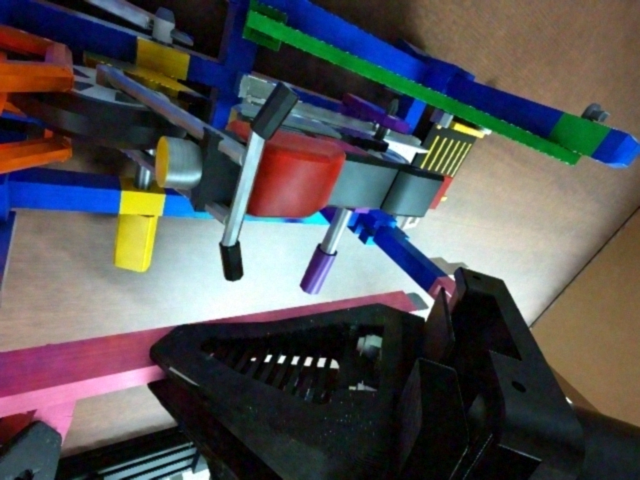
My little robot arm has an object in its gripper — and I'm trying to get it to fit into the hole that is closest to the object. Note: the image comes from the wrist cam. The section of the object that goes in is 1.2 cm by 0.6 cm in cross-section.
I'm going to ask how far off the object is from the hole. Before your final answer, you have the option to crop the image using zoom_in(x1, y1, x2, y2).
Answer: zoom_in(390, 240, 500, 350)
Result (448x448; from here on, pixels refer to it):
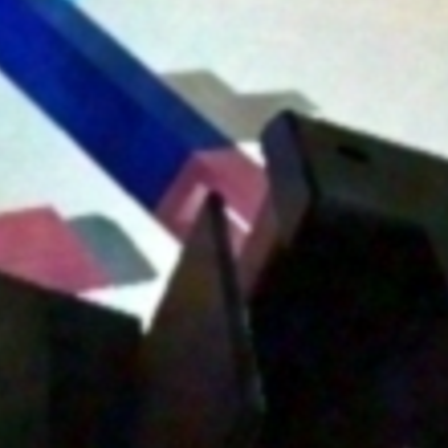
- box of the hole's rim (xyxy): [177, 183, 292, 303]
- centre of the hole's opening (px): (233, 242)
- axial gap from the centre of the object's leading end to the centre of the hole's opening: 8.1 mm
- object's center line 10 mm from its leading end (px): (83, 265)
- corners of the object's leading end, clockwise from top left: (117, 216), (165, 275), (148, 296), (101, 237)
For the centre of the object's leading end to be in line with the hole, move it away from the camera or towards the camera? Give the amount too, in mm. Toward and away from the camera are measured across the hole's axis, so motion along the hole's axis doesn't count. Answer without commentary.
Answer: 10.3 mm towards
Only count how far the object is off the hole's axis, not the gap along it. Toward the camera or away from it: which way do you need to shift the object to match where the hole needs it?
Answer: Toward
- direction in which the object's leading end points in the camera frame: [0.83, -0.02, 0.56]
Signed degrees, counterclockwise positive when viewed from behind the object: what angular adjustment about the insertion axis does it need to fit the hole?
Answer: +6
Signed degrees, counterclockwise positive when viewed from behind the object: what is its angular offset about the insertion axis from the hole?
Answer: -6
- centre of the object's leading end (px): (133, 256)
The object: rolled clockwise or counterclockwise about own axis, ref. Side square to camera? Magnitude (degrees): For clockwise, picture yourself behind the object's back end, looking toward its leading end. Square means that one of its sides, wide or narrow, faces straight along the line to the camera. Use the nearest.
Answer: 32° counterclockwise
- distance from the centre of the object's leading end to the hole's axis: 10.3 mm
